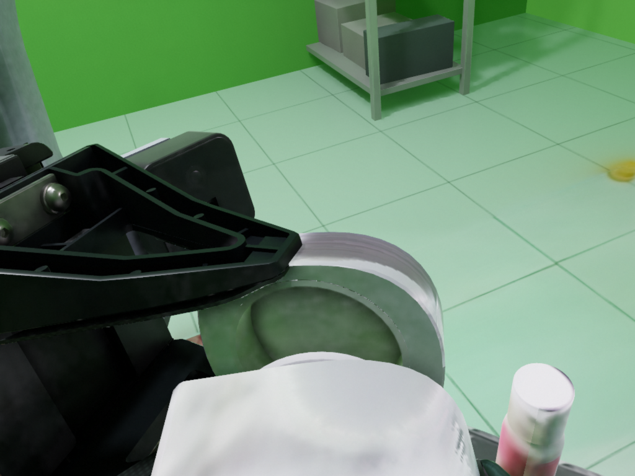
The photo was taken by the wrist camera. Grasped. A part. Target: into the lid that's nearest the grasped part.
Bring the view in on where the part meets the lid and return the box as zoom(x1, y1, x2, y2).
zoom(210, 126, 560, 476)
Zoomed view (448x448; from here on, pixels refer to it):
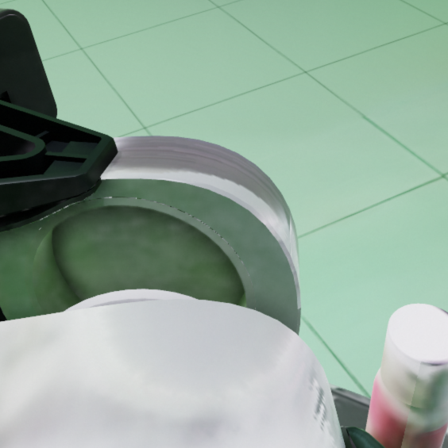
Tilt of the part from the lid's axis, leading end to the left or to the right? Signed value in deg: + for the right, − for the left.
-12
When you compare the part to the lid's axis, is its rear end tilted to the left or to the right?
Right
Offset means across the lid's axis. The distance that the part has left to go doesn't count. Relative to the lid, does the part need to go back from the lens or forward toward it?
Forward toward the lens, 3.3 mm.
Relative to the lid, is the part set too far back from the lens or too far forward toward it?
Too far back from the lens, 3.3 mm.
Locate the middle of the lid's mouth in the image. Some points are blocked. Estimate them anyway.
(135, 297)
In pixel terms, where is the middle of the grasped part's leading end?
(142, 372)
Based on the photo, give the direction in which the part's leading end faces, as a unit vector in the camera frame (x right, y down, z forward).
[0.00, -0.50, 0.86]
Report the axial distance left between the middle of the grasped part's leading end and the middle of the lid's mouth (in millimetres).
12.6
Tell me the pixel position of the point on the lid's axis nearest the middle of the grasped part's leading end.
(118, 350)
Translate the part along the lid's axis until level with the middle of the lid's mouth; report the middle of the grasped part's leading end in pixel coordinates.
(156, 317)
